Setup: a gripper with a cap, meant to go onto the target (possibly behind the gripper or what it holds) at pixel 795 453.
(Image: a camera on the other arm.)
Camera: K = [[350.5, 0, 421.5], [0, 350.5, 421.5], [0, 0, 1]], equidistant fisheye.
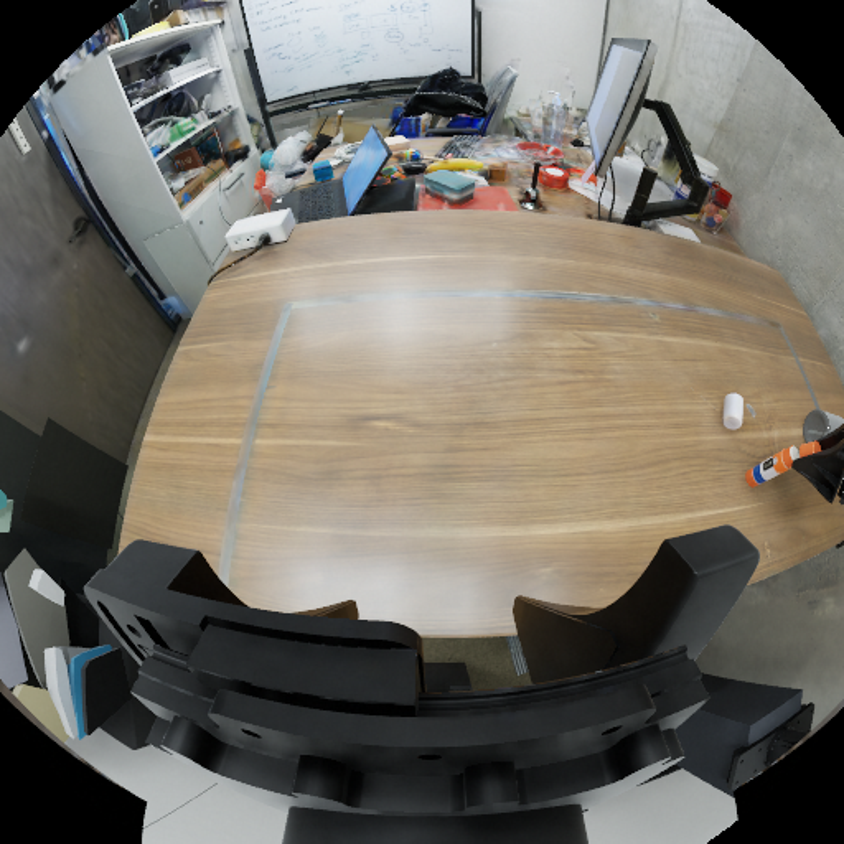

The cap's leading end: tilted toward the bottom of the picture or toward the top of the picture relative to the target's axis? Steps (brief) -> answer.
Leading end at [803, 455]
20 mm back along its center line: [815, 452]
If it were straight, that would be at [814, 448]
The difference has a component of 3.7 px toward the bottom of the picture
At about 0.79 px/mm, that's 3.7 / 0.79 = 4.7 mm
Its top leans asin(4.7 / 20) = 14° that way, so its leading end points toward the top of the picture
Final answer: Up
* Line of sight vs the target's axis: 59 deg
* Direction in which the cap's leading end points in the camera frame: [0.01, 0.23, 0.97]
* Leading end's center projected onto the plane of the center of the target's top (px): [797, 458]
